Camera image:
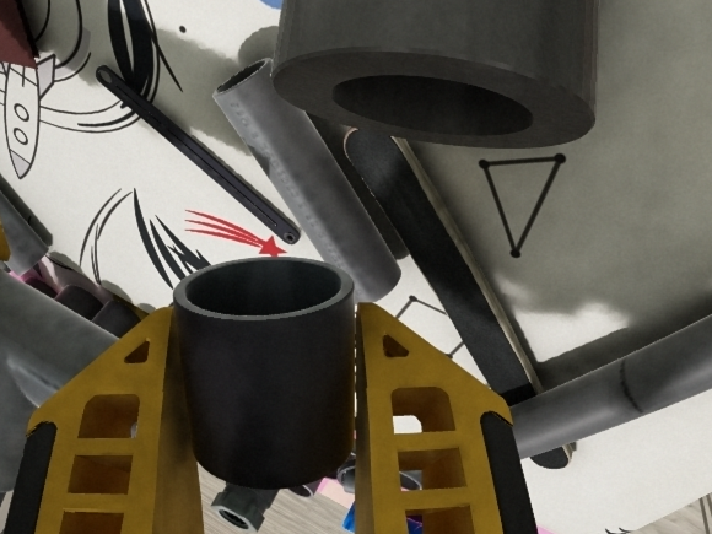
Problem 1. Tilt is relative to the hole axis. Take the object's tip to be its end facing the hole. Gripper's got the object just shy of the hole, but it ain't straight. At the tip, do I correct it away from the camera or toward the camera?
Away
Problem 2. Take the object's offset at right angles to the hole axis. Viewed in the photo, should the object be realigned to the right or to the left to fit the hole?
Right
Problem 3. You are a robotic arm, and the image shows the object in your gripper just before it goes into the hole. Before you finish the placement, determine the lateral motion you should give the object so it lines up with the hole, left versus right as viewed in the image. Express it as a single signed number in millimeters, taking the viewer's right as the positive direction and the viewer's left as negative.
+27 mm
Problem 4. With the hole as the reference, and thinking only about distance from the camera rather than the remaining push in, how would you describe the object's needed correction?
Closer to the camera
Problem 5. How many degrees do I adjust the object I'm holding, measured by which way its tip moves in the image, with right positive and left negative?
9°
